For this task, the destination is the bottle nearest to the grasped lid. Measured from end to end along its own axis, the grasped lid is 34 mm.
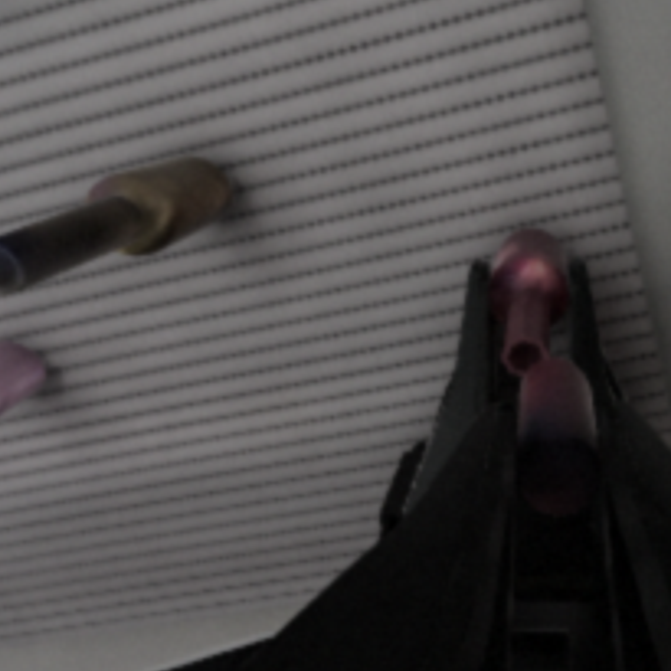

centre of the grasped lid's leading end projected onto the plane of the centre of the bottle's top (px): [553, 354]
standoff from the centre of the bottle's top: 15 mm
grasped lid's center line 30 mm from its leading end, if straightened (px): [558, 494]
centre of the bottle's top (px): [525, 357]

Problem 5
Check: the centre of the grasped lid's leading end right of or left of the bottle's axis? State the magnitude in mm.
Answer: right, 7 mm

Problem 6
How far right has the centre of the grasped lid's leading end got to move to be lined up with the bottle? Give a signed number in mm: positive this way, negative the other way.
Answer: -7
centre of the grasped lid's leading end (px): [554, 390]

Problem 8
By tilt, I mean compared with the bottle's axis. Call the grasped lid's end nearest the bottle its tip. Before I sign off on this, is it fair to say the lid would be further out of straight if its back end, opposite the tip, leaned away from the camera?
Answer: No

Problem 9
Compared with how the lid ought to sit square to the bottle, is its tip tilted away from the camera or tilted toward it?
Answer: Away from the camera
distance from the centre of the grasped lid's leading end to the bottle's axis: 7 mm
